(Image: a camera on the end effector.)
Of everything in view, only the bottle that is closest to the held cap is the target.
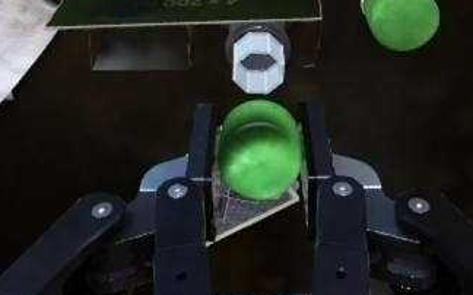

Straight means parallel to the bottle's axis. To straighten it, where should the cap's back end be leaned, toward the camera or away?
It should be leaned away from the camera.

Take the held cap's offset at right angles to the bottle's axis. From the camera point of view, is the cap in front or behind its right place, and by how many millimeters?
Behind, 2 mm
